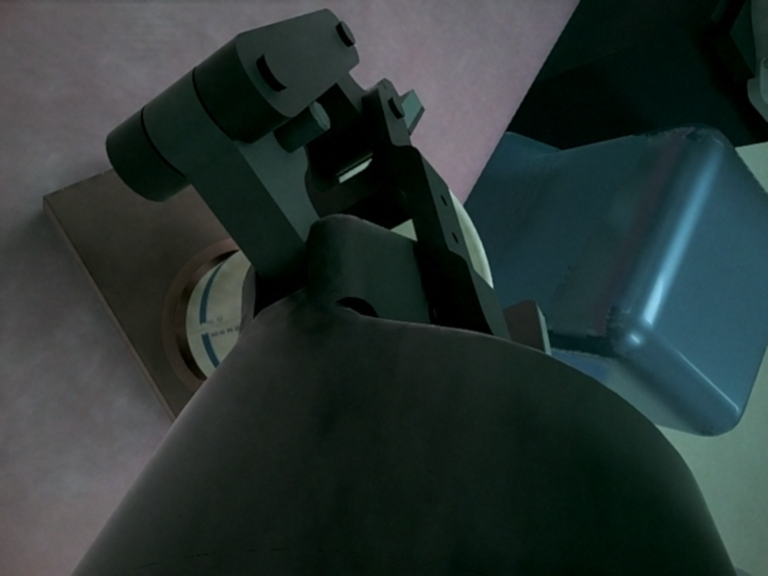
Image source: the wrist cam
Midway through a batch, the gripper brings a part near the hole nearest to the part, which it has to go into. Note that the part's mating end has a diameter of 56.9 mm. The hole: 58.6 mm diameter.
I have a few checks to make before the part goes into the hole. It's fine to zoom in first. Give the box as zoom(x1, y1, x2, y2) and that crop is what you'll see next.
zoom(90, 190, 360, 460)
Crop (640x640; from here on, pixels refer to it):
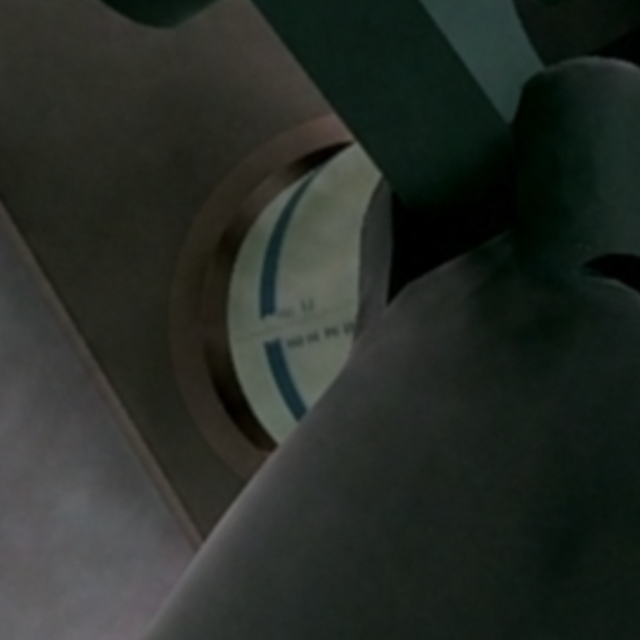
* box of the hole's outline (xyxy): [200, 137, 547, 490]

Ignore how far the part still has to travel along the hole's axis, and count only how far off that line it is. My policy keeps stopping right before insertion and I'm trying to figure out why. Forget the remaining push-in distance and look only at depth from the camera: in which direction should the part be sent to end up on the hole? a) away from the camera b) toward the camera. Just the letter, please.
a

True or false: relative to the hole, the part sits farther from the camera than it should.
False
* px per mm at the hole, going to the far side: 5.8
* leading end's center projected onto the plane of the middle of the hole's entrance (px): [360, 318]

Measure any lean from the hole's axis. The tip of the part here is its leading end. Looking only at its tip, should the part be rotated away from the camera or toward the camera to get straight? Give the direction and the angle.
Away from the camera, 11.9°

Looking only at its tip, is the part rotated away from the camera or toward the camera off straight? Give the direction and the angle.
Toward the camera, 11.9°
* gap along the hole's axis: 11 mm
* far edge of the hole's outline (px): [540, 357]
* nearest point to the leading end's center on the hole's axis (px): [406, 319]

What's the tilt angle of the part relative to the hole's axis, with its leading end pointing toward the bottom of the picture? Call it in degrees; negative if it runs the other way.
16.7

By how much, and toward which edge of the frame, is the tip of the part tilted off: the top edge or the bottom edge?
16.7° toward the bottom edge
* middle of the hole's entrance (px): [384, 314]
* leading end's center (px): [381, 324]
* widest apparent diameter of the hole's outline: 358 px
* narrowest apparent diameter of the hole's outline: 341 px
